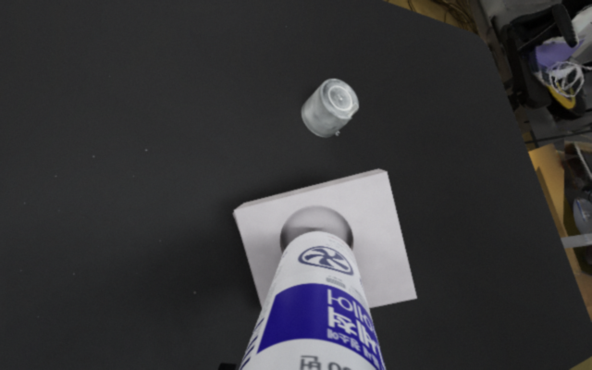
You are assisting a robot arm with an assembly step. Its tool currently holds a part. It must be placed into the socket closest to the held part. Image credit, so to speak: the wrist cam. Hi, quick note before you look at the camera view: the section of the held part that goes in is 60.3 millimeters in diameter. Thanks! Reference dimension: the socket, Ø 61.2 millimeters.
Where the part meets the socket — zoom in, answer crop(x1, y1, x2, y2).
crop(190, 140, 410, 360)
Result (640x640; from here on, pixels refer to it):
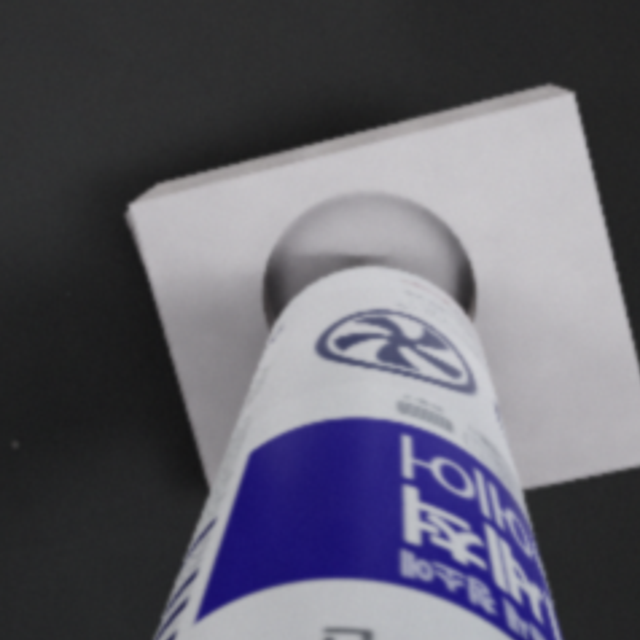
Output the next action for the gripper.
Move the part 2.6 mm to the left and 17.1 mm nearer to the camera. Then slide it straight in.
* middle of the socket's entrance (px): [368, 296]
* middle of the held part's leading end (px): [374, 366]
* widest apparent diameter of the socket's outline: 215 px
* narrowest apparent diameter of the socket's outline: 206 px
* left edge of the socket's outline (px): [262, 290]
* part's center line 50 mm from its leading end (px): [370, 453]
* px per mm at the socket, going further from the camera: 3.4
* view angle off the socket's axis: 17°
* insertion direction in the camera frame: [0.09, -0.12, 0.99]
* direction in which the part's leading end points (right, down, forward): [0.09, -0.13, 0.99]
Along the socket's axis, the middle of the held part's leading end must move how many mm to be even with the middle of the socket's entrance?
Unclear from this far: probably 1 to 28 mm. A closer look would help.
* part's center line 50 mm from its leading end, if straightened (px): [371, 450]
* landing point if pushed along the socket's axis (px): [374, 355]
